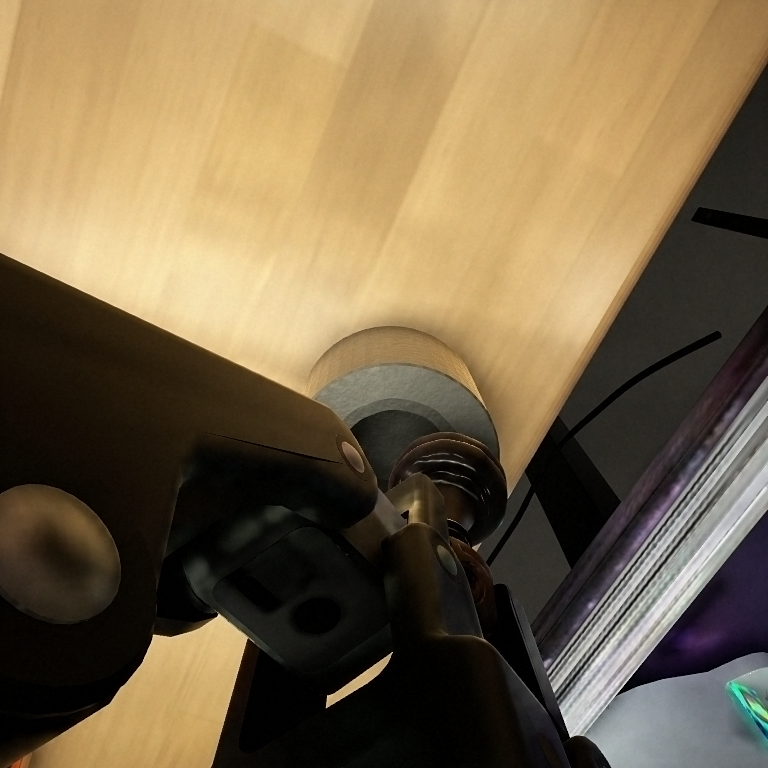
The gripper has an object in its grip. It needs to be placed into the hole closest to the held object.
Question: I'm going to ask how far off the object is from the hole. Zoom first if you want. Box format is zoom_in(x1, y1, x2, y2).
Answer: zoom_in(230, 280, 660, 710)
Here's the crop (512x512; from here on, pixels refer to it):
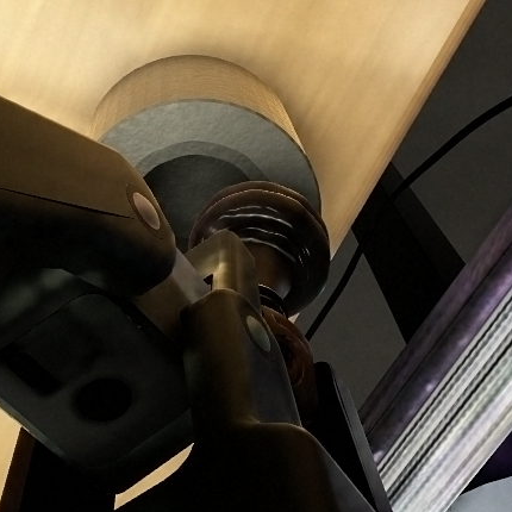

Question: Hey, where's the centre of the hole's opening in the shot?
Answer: [195, 219]

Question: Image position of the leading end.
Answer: [260, 241]

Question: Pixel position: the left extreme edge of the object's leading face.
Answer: [193, 246]

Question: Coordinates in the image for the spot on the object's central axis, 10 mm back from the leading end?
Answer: [257, 265]

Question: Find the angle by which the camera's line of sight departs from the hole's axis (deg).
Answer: 28°

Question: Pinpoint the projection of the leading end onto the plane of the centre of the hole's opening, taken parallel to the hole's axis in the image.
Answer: [255, 220]

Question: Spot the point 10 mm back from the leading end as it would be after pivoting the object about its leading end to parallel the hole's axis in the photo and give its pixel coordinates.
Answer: [266, 267]

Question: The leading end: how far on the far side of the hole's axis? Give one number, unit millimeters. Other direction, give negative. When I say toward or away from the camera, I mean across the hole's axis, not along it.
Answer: 2.6

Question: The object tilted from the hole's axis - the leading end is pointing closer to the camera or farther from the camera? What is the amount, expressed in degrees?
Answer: Farther, 4°

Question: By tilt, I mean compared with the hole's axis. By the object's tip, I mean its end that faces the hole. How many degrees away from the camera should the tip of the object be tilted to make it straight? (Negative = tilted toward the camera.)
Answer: -4°

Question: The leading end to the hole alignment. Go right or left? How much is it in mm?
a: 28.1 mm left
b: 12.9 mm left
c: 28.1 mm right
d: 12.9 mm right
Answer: b

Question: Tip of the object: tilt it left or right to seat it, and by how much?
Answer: Left by 10°

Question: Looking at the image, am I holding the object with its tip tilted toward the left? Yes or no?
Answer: No
